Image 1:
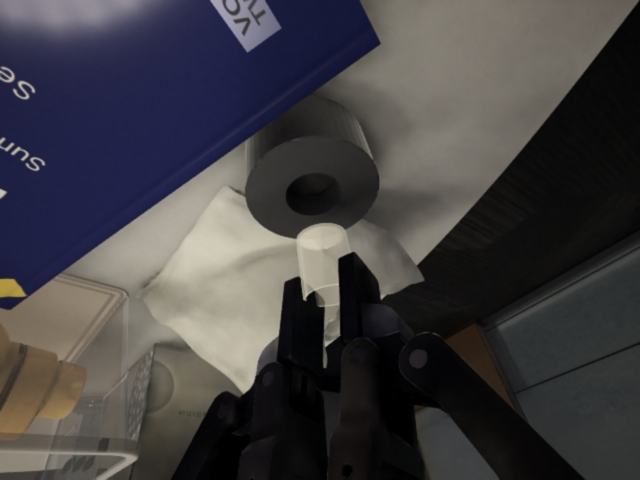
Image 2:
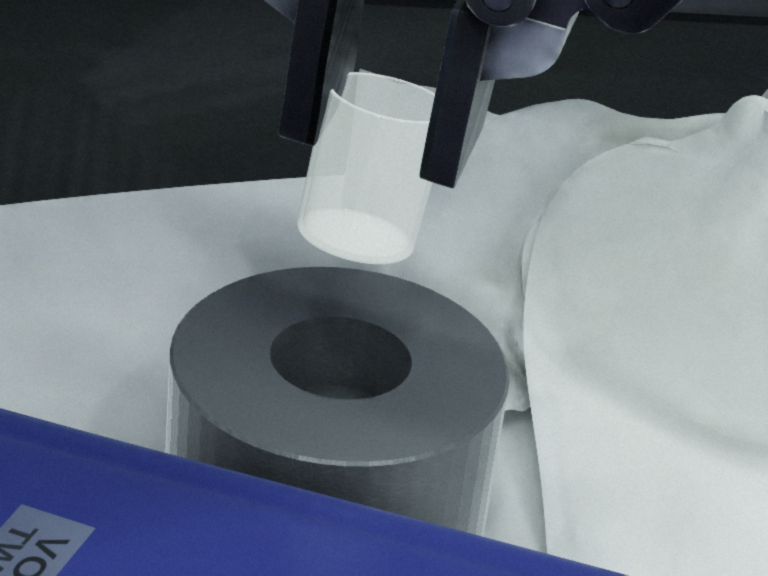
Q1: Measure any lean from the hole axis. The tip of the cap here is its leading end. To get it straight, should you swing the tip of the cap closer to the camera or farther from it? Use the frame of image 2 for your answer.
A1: farther
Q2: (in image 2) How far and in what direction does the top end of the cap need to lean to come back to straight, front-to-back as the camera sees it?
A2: 8.0° toward the camera
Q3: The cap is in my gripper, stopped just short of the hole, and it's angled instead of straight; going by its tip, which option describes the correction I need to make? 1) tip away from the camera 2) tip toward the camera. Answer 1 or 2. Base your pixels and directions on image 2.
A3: 1
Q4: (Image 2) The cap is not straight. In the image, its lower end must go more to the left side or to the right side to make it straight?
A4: right
